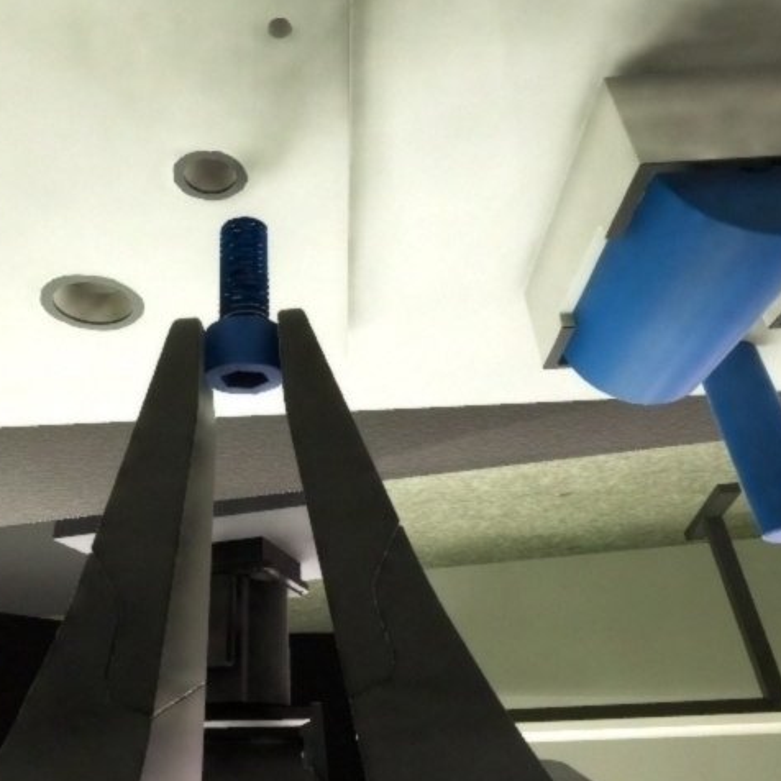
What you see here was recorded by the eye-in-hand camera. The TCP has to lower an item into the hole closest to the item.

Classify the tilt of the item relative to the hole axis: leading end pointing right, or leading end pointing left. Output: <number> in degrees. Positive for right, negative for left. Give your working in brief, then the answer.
Leading end at (243, 228)
20 mm back along its center line: (244, 332)
If it were straight, that would be at (241, 328)
The difference has a component of 3.0 px right
At about 6.38 px/mm, that's 3.0 / 6.38 = 0.5 mm
Its tail end leans asin(0.5 / 20) = 1° that way, so its leading end points left
Answer: -1
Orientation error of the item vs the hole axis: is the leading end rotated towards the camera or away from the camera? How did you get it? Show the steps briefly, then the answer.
If it were straight, the item would be seen about 51° from end-on
It's seen about 55° from end-on
Its tail end leans 55 - 51 = 4° away from the camera, so its leading end points towards the camera
Answer: towards
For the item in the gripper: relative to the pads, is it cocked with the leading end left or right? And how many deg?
right, 2°
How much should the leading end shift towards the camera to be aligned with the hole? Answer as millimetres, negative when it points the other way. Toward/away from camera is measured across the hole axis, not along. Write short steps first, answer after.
Leading end at (243, 228), hole at (209, 176)
Gap along the axis ≈ 8.7 mm
Pushed straight in, it lands at (244, 191)
Its miss has a component of 12.6 px away from the camera
Scale that way ≈ 3.85 px/mm
Offset = 12.6 / 3.85 = 3.3 mm
Answer: 3.3
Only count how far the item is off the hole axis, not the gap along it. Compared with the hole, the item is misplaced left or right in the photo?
Right
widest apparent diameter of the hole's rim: 53 px
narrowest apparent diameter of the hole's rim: 36 px
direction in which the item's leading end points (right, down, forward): [-0.04, -0.85, 0.52]
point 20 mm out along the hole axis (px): (204, 269)
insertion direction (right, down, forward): [-0.02, -0.81, 0.58]
